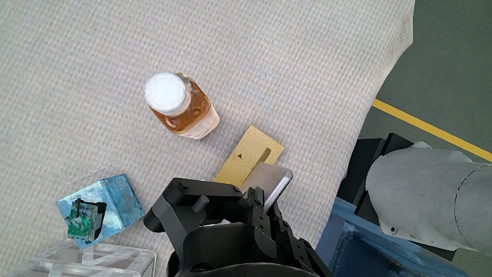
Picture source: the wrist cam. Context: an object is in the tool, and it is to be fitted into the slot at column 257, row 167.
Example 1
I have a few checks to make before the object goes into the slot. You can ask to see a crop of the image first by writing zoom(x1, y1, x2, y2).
zoom(190, 120, 320, 250)
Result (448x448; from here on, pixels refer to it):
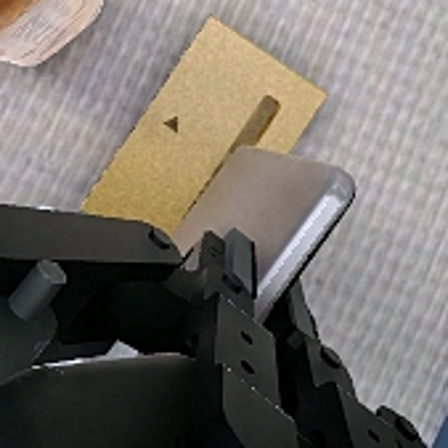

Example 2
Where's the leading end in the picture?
(197, 213)

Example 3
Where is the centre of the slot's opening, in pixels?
(231, 163)

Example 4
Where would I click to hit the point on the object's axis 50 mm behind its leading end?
(208, 229)

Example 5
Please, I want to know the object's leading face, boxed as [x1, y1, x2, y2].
[145, 149, 247, 278]

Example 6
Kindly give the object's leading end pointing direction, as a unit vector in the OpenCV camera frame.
[-0.08, 0.08, 0.99]

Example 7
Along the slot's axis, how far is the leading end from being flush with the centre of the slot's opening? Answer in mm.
Hard to tell from nearly end-on: roughly 19 to 56 mm. A look from the side would help.

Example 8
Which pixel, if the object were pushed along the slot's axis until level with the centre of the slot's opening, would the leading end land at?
(193, 203)

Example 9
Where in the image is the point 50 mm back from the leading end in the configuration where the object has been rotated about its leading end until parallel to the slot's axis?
(205, 235)

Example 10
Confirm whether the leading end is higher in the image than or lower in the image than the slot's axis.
Lower

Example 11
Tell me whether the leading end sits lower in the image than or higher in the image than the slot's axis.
Lower

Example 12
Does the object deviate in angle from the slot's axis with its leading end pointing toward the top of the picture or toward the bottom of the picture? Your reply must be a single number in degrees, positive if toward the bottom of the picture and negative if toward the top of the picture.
3

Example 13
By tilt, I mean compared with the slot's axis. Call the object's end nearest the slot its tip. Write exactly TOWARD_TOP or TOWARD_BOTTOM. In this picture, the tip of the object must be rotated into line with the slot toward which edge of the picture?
TOWARD_TOP

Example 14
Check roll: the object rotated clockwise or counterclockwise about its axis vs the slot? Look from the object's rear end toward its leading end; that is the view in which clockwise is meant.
Clockwise

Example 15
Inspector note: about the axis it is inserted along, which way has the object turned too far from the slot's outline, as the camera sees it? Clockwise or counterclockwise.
clockwise

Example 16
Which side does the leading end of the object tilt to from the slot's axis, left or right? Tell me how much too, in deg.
Left, 1 degree

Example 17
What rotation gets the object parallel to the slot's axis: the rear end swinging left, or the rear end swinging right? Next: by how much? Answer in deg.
Left, 1 degree
